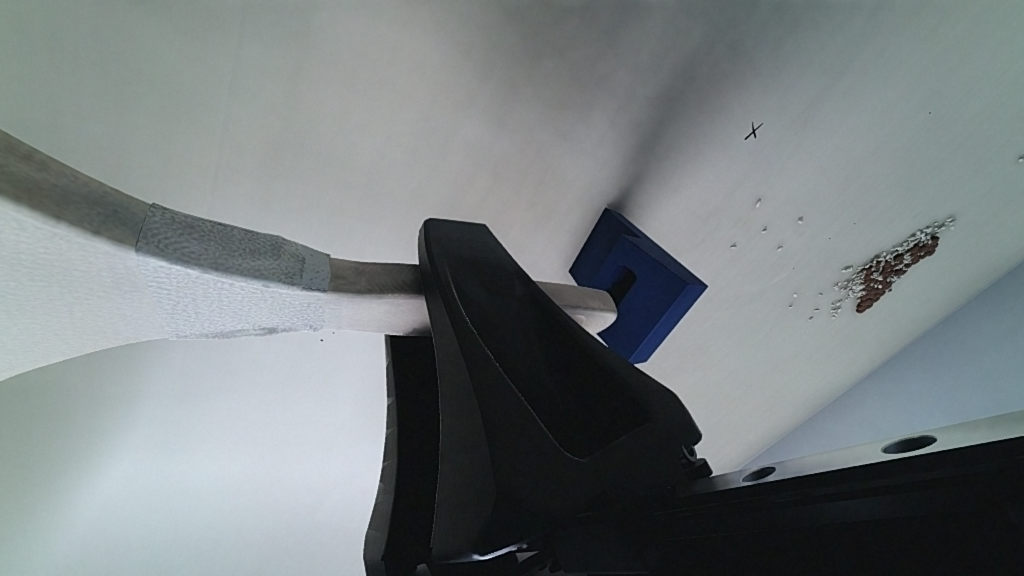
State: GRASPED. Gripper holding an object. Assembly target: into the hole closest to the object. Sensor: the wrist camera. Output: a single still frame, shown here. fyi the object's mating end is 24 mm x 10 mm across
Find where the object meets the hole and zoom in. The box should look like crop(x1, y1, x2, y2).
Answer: crop(520, 250, 720, 450)
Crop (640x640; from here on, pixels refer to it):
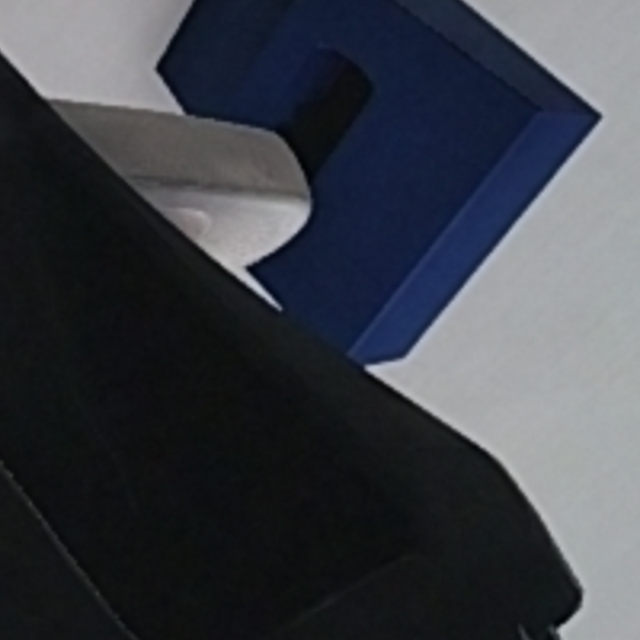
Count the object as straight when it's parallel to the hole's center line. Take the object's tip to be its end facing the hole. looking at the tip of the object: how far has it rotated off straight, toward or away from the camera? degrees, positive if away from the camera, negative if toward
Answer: -3°
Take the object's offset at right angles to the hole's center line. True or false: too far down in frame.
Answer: True
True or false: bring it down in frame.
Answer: False
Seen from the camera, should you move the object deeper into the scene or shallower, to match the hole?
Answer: Deeper
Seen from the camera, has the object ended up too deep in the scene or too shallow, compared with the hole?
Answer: Too shallow
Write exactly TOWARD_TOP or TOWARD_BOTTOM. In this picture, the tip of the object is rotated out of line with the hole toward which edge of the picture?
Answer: TOWARD_BOTTOM
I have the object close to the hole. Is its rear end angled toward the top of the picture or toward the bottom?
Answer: Top
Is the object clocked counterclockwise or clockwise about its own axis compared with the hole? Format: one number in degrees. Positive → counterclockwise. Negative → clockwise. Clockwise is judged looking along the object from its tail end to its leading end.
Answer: -20
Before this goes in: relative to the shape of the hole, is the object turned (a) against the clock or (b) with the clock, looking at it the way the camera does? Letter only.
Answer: b
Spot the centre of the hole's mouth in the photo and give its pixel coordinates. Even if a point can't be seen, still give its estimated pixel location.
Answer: (298, 135)
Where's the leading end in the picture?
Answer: (266, 216)
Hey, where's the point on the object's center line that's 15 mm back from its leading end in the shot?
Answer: (183, 208)
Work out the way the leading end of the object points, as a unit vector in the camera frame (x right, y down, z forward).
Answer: [0.81, 0.11, 0.58]
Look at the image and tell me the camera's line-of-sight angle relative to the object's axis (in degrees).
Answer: 39°
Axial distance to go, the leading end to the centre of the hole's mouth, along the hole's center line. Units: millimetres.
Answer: 13 mm
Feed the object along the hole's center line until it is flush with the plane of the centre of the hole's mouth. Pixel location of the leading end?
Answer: (325, 213)
